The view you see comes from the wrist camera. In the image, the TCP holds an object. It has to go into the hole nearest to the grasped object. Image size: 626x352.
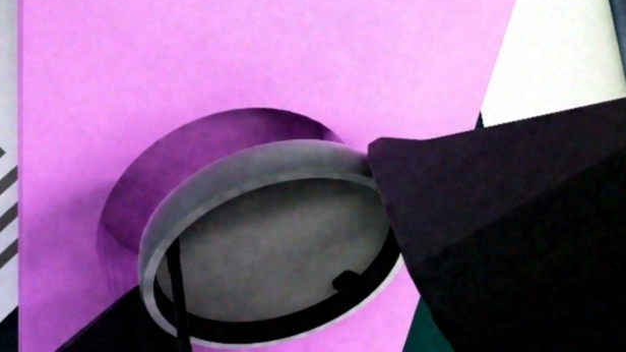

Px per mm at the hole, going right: 5.2
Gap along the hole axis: 7.7 mm
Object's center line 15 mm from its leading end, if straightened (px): (298, 284)
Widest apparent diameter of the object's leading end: 257 px
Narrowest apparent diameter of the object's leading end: 160 px
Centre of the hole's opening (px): (240, 234)
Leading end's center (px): (271, 230)
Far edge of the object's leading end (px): (301, 293)
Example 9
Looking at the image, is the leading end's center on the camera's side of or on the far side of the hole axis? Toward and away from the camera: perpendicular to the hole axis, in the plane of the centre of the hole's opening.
Camera's side
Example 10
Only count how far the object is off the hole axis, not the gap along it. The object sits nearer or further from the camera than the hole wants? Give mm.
Nearer, 3.9 mm.
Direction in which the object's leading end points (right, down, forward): [-0.26, -0.64, 0.72]
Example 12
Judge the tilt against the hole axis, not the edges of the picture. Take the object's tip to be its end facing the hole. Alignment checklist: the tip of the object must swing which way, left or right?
left
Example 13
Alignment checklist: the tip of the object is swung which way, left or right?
right
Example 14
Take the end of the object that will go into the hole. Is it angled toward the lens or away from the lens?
Toward the lens
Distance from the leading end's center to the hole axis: 6.6 mm
